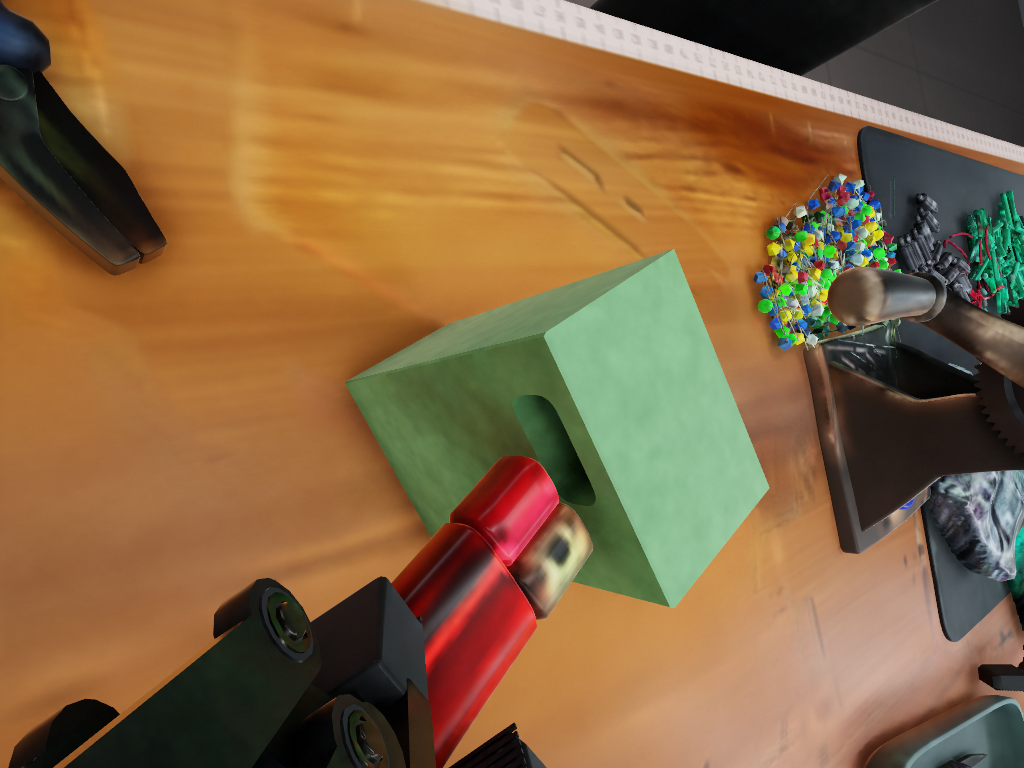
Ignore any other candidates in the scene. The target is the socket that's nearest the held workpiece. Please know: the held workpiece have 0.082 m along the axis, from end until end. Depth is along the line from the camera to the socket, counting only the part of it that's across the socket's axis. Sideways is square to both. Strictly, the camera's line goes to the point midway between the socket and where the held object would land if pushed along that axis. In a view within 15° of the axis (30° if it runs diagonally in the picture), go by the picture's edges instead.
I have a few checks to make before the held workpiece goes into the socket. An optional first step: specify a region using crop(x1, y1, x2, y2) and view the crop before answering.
crop(340, 350, 710, 720)
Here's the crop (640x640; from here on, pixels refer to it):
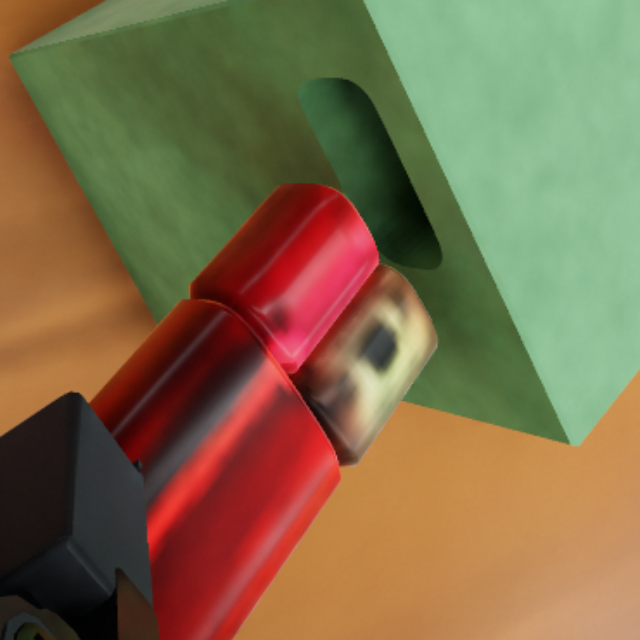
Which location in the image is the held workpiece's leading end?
(366, 257)
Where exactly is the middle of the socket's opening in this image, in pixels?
(370, 175)
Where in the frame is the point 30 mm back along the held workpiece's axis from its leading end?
(164, 519)
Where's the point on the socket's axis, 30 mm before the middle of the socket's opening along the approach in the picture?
(133, 370)
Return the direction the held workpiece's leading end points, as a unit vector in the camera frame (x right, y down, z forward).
[0.57, -0.57, 0.59]
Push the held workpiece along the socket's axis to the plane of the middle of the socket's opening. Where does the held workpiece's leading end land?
(402, 225)
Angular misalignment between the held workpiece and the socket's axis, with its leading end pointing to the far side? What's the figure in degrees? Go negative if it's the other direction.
1
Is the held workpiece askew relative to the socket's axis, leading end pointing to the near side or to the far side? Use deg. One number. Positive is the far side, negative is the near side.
1
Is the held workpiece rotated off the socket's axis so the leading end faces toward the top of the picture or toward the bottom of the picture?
Up
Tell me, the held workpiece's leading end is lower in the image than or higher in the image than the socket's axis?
Lower
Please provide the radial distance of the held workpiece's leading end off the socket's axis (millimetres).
6 mm
